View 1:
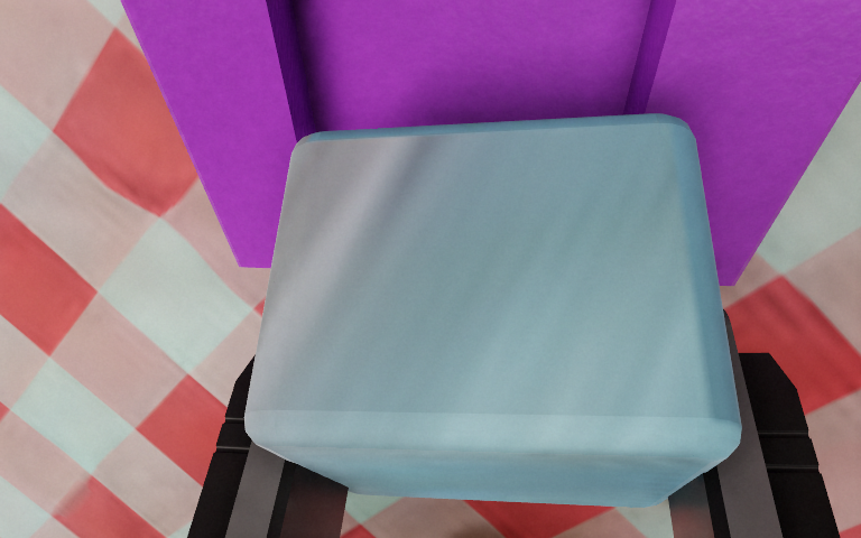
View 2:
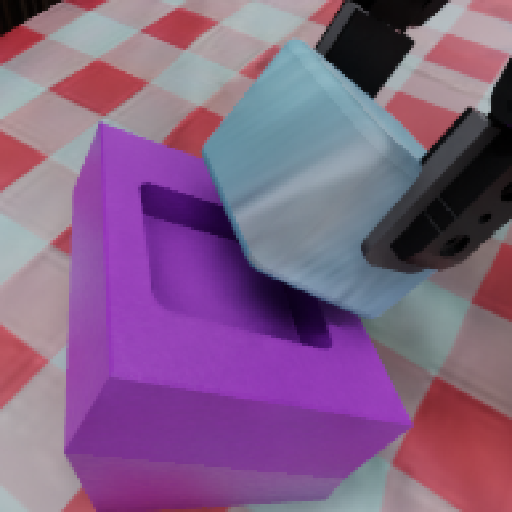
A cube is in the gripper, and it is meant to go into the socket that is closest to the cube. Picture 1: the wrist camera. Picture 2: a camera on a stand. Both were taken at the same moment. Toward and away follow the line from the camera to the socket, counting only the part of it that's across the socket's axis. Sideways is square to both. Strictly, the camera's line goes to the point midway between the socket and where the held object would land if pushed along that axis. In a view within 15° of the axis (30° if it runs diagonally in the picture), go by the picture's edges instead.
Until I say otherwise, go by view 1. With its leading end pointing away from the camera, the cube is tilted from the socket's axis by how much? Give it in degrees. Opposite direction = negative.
-11
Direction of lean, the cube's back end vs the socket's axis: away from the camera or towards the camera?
Away
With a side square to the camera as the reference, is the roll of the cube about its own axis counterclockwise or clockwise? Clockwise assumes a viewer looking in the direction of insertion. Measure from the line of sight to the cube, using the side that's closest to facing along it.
Counterclockwise
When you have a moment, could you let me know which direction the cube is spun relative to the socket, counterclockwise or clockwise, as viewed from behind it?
Counterclockwise
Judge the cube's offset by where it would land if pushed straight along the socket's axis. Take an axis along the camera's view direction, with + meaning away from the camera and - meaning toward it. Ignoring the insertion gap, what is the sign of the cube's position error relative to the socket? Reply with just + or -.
+
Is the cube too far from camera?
Yes
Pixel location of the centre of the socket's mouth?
x=462, y=120
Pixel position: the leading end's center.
x=492, y=221
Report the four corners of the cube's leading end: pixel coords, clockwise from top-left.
x=278, y=125, x=703, y=101, x=638, y=286, x=371, y=289
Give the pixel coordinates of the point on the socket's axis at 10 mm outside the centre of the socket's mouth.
x=460, y=166
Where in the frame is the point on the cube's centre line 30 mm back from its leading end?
x=490, y=408
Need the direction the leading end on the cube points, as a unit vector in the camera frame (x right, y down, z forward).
[0.05, -0.90, 0.43]
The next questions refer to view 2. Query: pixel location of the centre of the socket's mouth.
x=236, y=260
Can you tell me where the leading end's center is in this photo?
x=285, y=236
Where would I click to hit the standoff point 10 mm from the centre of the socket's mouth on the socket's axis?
x=254, y=234
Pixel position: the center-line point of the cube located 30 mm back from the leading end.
x=365, y=158
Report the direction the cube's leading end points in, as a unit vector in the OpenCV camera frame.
[-0.60, 0.64, 0.48]
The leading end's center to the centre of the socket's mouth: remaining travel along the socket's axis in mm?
9.2 mm
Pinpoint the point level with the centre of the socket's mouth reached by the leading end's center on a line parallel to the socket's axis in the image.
x=268, y=259
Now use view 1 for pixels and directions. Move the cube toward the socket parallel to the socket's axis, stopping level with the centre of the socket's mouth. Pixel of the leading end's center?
x=493, y=180
